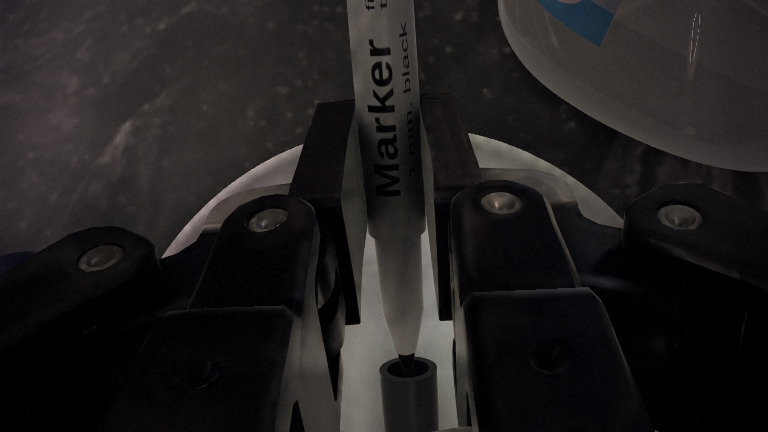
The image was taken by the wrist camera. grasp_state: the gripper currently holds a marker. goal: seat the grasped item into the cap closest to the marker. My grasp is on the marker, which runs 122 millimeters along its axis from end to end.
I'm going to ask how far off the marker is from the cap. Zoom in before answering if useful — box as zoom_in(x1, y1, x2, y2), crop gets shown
zoom_in(300, 202, 530, 432)
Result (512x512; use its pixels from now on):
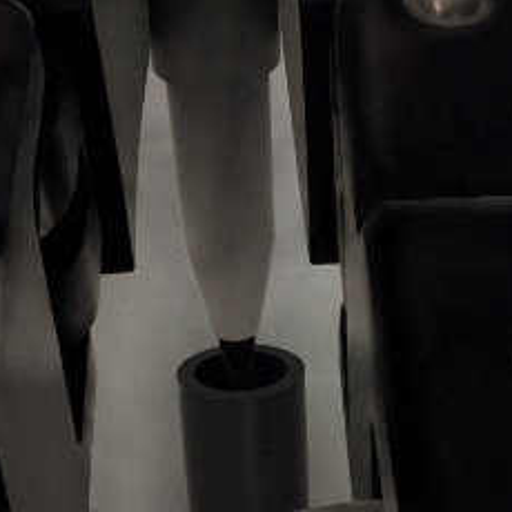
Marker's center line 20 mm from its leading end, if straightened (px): (227, 180)

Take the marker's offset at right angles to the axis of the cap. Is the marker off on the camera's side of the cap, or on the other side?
the camera's side

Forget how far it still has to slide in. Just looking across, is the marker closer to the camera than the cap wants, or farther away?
closer
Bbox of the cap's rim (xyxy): [194, 350, 287, 391]
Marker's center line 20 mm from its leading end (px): (227, 207)

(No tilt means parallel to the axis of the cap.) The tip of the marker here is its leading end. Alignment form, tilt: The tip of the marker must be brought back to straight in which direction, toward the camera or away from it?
The tip must be brought back 15.4° toward the camera.

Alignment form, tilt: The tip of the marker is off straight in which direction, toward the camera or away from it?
The tip is off straight by 15.4° away from the camera.
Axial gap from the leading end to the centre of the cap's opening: 3.0 mm
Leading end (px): (240, 384)
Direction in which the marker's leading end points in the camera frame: [0.07, 0.88, 0.46]
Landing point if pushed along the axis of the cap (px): (242, 414)
